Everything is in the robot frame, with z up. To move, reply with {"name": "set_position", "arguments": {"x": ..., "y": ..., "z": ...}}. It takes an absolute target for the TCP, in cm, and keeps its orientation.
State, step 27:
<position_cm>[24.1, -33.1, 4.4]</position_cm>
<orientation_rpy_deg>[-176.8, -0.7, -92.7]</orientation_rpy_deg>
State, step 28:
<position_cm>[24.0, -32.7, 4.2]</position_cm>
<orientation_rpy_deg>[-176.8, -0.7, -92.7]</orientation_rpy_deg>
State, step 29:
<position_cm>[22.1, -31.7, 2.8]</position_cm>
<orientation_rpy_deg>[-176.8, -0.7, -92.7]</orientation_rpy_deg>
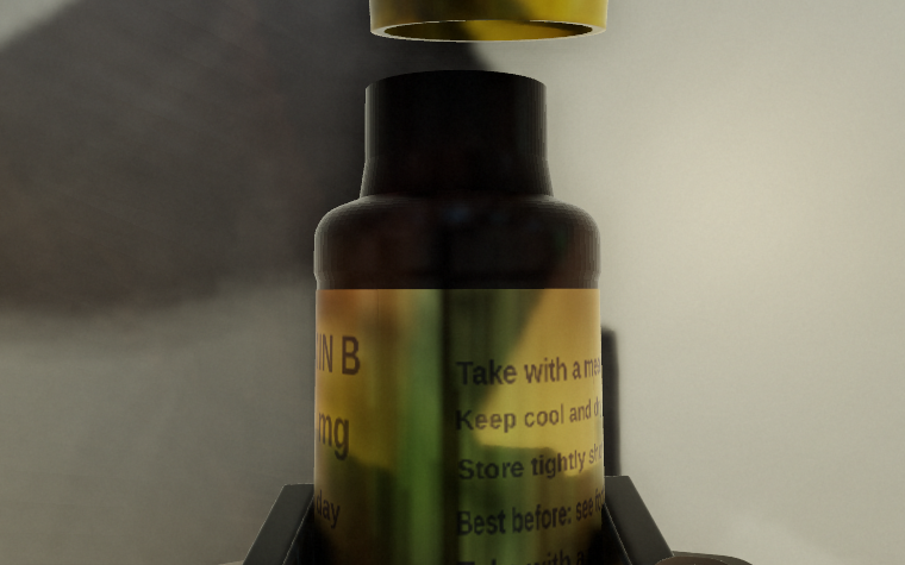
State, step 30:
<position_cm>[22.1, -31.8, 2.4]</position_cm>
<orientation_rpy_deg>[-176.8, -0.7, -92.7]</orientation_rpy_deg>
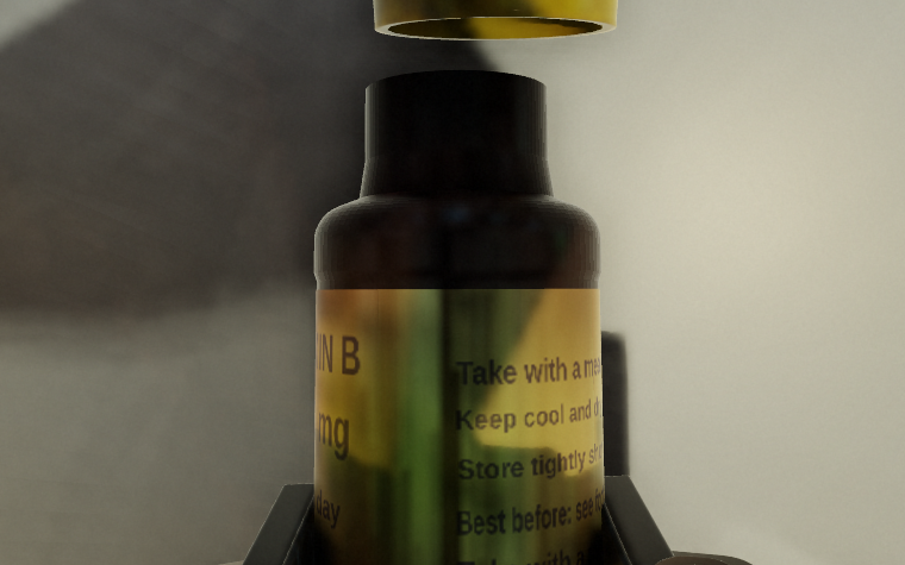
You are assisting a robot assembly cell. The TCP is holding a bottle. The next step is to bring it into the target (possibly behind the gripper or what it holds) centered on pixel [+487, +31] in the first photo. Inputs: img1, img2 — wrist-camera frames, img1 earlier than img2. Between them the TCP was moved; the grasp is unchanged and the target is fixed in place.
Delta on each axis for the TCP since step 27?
[-2.0, 1.3, -2.0]
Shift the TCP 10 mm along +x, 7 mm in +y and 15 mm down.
{"name": "set_position", "arguments": {"x": 23.1, "y": -31.1, "z": 0.9}}
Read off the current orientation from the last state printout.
[-176.8, -0.7, -92.7]
